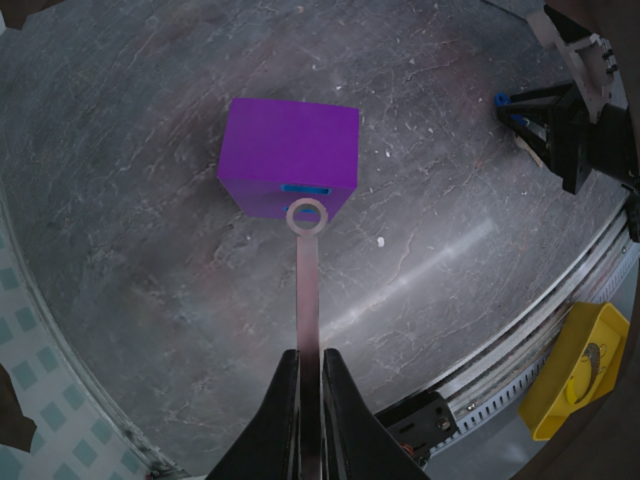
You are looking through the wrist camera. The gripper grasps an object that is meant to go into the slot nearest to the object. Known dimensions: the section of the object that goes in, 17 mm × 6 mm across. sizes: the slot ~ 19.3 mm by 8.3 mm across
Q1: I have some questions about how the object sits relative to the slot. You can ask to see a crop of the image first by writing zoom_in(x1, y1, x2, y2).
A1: zoom_in(180, 160, 400, 380)
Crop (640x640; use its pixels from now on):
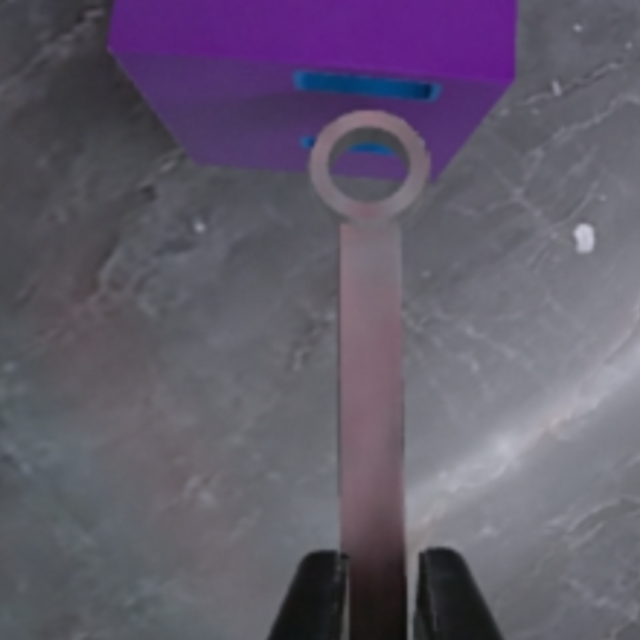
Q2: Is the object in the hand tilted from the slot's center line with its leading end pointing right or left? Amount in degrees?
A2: 5 degrees left
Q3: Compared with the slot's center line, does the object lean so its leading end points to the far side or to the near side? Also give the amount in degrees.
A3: 11 degrees to the far side
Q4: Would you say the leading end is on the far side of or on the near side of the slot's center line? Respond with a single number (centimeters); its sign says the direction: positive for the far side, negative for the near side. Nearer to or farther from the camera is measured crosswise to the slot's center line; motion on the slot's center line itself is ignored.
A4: -0.31
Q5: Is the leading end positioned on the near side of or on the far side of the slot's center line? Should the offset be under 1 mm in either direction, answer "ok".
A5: Near side
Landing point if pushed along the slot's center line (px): [371, 80]
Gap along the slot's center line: 0.54 cm
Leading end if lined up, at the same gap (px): [363, 121]
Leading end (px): [368, 116]
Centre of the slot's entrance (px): [366, 86]
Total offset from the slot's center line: 0.32 cm
